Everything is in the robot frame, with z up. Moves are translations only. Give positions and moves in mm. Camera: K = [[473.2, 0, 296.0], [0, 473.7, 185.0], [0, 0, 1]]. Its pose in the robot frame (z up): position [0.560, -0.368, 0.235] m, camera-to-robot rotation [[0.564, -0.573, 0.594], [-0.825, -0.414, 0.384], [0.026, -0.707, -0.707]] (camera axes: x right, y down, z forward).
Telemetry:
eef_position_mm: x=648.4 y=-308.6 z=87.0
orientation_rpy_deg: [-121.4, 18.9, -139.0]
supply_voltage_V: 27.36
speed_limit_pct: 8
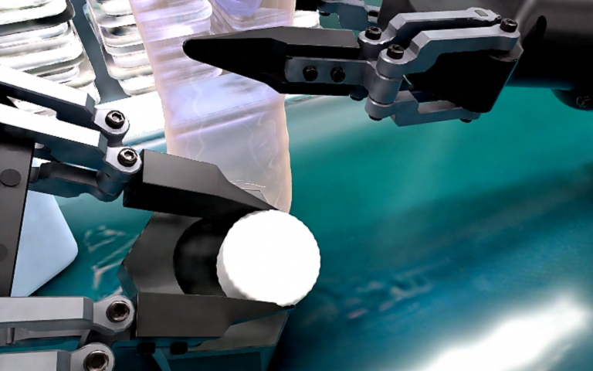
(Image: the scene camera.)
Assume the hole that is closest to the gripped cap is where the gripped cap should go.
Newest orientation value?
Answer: [-121.4, 18.9, -139.0]
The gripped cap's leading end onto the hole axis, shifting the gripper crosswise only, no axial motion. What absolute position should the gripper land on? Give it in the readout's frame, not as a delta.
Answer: x=641.7 y=-297.7 z=93.1
